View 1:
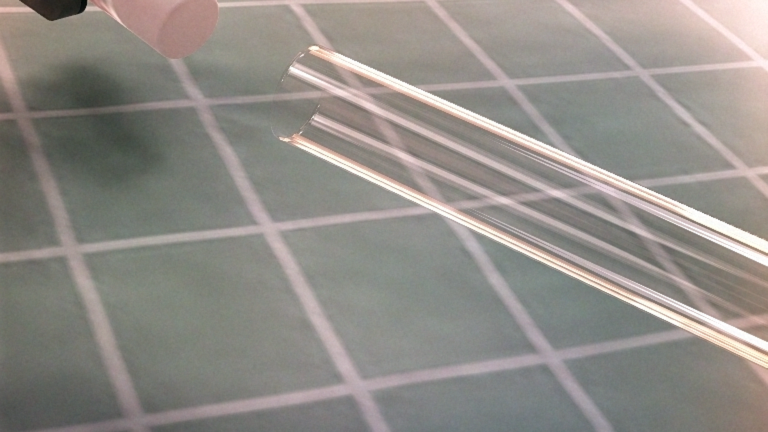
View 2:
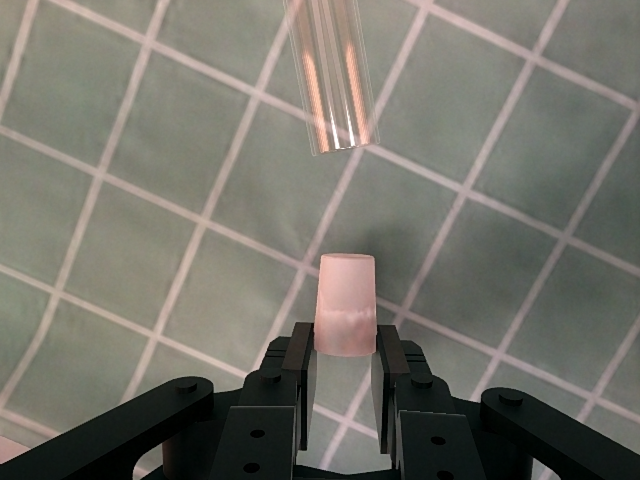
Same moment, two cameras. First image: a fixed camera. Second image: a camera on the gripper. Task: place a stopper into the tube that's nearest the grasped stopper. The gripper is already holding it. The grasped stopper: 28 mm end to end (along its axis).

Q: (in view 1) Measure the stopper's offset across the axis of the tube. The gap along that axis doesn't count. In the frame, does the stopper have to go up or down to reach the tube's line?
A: It has to go down in the frame.
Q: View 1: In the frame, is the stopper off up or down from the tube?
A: up
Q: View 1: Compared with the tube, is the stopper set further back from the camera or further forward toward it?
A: Further back
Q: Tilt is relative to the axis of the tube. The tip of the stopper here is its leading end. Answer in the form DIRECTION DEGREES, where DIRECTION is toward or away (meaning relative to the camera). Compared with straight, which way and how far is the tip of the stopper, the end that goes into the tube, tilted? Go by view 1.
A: toward 6
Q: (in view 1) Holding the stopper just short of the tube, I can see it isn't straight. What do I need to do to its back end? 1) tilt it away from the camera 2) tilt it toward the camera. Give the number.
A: 2
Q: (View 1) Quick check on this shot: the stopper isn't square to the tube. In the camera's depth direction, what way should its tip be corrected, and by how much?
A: Away from the camera, 6°
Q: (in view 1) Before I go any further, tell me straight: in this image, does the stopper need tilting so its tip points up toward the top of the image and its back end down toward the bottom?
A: Yes
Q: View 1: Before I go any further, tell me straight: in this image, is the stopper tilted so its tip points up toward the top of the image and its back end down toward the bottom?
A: No
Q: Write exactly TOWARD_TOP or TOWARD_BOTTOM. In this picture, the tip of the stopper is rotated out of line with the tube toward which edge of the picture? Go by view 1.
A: TOWARD_BOTTOM
